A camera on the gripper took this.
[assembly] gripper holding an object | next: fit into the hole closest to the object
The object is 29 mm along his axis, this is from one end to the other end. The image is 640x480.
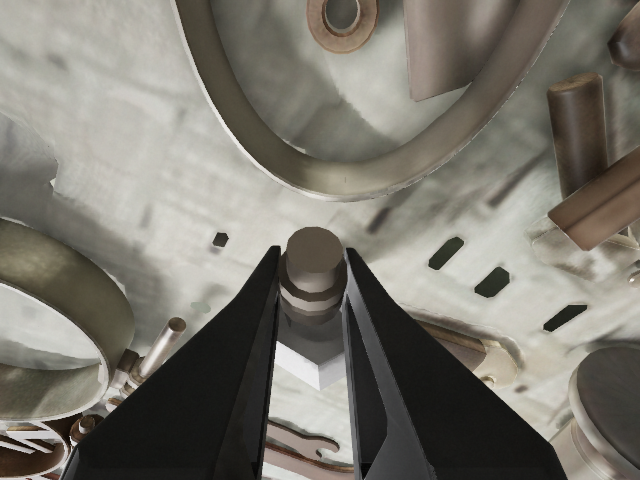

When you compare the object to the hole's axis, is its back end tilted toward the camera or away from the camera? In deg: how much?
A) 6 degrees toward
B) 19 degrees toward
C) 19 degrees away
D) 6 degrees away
A
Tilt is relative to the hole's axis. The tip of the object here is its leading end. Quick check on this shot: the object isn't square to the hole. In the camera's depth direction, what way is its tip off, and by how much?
Away from the camera, 6°
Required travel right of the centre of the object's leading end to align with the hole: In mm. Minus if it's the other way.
+2.8
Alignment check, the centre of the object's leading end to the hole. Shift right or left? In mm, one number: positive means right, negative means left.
+2.8
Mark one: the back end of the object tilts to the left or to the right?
right
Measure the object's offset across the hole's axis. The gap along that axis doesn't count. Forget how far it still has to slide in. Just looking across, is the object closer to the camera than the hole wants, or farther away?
farther away
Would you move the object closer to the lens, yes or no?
Yes
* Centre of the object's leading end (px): (310, 296)
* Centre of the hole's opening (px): (319, 308)
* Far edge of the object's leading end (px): (309, 268)
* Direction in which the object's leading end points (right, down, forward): [-0.07, 0.59, 0.81]
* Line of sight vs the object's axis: 27 degrees
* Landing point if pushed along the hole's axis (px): (311, 302)
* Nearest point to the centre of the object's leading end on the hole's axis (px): (319, 302)
